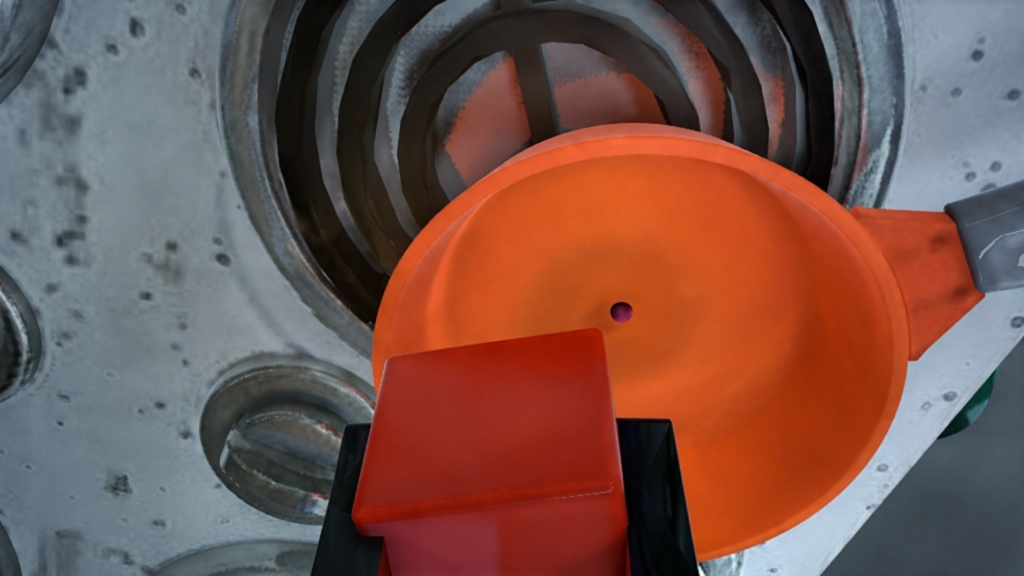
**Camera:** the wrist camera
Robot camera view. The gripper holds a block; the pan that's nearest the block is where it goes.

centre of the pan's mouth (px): (632, 386)
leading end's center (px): (511, 417)
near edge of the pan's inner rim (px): (648, 152)
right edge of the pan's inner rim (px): (887, 395)
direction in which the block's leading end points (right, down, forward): [0.02, -0.55, 0.83]
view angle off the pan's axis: 37 degrees
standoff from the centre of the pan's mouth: 22.6 mm
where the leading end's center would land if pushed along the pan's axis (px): (522, 332)

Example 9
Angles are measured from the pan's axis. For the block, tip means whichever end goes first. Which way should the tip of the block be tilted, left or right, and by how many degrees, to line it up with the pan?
Right, 4 degrees

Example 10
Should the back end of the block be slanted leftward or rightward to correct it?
It should be slanted leftward.

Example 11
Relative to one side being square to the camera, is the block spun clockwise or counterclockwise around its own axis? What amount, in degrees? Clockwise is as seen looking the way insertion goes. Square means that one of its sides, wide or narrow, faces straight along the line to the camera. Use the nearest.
counterclockwise, 12 degrees

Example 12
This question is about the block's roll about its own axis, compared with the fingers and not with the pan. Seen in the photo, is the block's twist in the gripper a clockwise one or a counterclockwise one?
It's a counterclockwise twist.

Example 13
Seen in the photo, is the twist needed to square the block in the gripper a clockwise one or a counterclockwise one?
It's a clockwise twist.

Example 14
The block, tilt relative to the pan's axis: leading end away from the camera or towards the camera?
towards

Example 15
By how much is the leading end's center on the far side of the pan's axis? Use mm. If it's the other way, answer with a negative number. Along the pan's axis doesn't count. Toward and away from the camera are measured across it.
-10.4

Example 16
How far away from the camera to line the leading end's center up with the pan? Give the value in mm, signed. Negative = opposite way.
10.4
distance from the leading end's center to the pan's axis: 21.6 mm
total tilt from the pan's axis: 5 degrees
